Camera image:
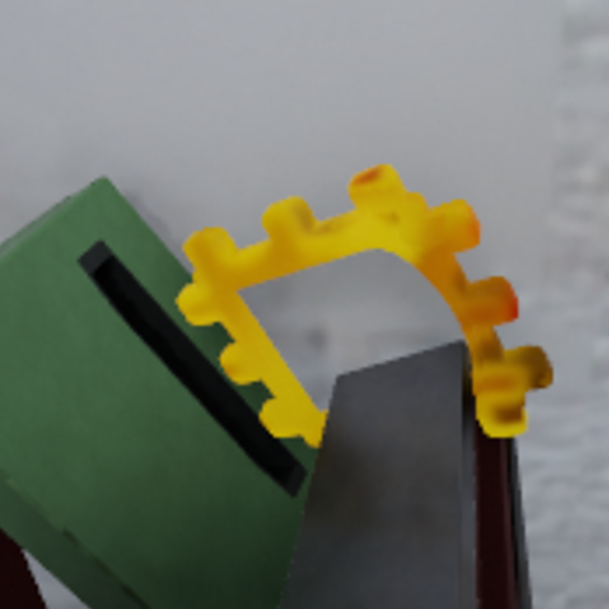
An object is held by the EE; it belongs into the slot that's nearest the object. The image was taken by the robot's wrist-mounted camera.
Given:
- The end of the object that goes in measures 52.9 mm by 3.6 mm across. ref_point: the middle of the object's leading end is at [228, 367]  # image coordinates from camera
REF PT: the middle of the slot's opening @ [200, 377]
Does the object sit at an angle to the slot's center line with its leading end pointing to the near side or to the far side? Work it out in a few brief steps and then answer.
If it were straight, the object would be seen about 40° from end-on
It's seen about 51° from end-on
Its tail end leans 51 - 40 = 11° to the far side, so its leading end points to the near side
Answer: near side
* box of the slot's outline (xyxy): [93, 257, 295, 483]
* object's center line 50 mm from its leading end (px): [488, 300]
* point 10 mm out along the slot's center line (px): [235, 367]
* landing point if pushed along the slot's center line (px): [198, 376]
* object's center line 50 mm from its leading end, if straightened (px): [458, 299]
